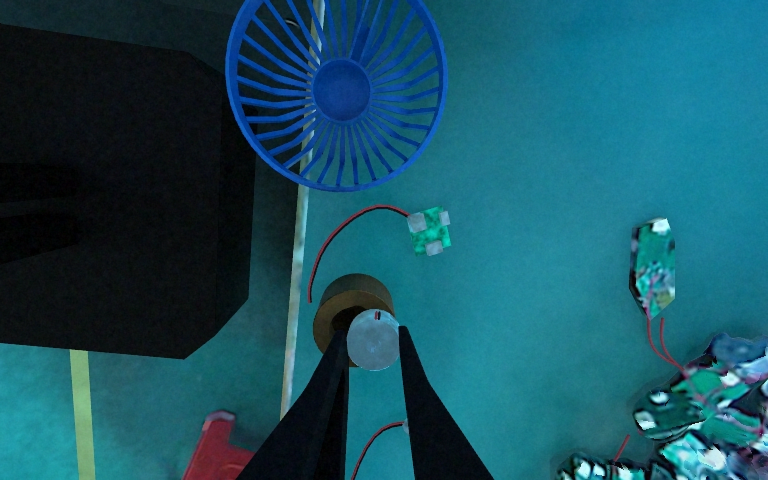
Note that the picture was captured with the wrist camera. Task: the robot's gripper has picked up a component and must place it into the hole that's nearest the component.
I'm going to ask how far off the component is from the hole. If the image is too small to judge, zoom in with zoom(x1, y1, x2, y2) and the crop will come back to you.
zoom(320, 280, 470, 430)
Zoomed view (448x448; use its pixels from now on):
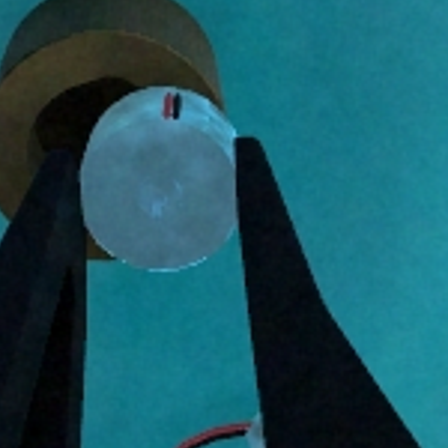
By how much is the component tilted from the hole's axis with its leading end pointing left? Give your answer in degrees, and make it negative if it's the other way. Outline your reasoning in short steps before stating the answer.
Leading end at (164, 162)
20 mm back along its center line: (157, 220)
If it were straight, that would be at (167, 233)
The difference has a component of 9.7 px left
At about 7.43 px/mm, that's 9.7 / 7.43 = 1.3 mm
Its rear end leans asin(1.3 / 20) = 4° that way, so its leading end points right
Answer: -4
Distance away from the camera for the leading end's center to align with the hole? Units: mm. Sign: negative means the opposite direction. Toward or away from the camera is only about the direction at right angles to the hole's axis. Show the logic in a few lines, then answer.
Leading end at (164, 162), hole at (104, 150)
Gap along the axis ≈ 6.2 mm
Pushed straight in, it lands at (163, 143)
Its miss has a component of 7.0 px towards the camera
Scale that way ≈ 5.78 px/mm
Offset = 7.0 / 5.78 = 1.2 mm
Answer: 1.2
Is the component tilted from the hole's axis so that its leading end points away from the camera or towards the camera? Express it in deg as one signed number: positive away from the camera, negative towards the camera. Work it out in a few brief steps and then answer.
Leading end at (164, 162)
20 mm back along its center line: (157, 220)
If it were straight, that would be at (167, 233)
The difference has a component of 12.9 px towards the camera
At about 6.73 px/mm, that's 12.9 / 6.73 = 1.9 mm
Its rear end leans asin(1.9 / 20) = 5° that way, so its leading end points away from the camera
Answer: 5
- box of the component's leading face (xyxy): [86, 86, 241, 236]
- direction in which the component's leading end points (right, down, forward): [0.02, -0.12, 0.99]
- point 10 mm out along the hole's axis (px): (102, 181)
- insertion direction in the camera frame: [-0.05, -0.21, 0.98]
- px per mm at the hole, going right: 6.3
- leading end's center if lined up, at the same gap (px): (103, 169)
